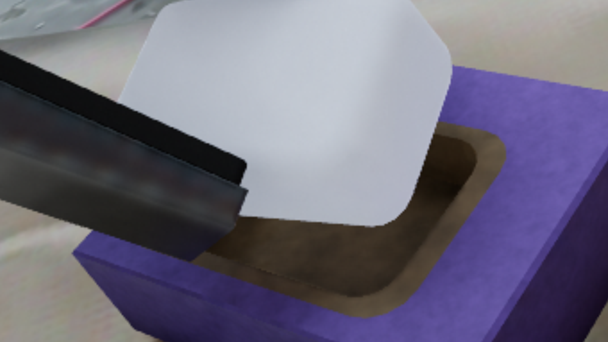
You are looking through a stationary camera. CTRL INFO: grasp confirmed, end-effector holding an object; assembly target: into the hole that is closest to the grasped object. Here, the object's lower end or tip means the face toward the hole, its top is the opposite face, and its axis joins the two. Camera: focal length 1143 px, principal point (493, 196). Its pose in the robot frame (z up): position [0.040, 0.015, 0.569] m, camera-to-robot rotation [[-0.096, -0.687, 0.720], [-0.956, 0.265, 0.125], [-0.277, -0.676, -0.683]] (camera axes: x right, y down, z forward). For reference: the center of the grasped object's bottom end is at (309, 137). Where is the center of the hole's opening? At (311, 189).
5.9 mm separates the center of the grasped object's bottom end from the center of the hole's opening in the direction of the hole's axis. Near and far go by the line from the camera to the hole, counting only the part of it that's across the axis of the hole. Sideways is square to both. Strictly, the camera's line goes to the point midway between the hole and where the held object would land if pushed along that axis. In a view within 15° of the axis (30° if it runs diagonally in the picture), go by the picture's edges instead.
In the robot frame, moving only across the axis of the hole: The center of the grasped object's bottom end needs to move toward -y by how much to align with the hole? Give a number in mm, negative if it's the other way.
-2.0

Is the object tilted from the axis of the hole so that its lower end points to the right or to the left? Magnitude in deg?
13.6 degrees right
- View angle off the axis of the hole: 51.2 degrees

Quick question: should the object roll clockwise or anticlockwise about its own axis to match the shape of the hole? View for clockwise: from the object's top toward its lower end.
Clockwise

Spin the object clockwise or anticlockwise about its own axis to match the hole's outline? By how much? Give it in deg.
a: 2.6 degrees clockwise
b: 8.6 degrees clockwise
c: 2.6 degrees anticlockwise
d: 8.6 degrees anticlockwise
b
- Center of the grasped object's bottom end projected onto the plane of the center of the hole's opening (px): (326, 168)

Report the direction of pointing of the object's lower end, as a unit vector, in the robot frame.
[0.21, -0.18, -0.96]
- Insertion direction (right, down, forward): [0.28, 0.68, 0.68]
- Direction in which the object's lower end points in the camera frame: [0.42, 0.46, 0.78]

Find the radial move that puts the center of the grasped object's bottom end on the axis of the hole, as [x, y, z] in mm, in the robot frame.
[-3.2, 2.0, 0.0]
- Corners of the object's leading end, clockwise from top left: (230, 57), (465, 55), (405, 234), (163, 213)
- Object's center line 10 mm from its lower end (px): (265, 95)

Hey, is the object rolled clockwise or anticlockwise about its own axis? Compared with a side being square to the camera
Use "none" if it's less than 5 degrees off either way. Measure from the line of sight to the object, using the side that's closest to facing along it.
Anticlockwise

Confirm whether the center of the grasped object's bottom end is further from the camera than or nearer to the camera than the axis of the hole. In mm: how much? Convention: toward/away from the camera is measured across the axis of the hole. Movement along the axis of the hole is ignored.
2.3 mm further

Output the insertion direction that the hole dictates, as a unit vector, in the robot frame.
[0.00, 0.00, -1.00]

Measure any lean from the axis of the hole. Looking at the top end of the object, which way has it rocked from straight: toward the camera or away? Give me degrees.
Toward the camera, 8.0°

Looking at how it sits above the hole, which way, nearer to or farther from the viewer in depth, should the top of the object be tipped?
Away from the viewer
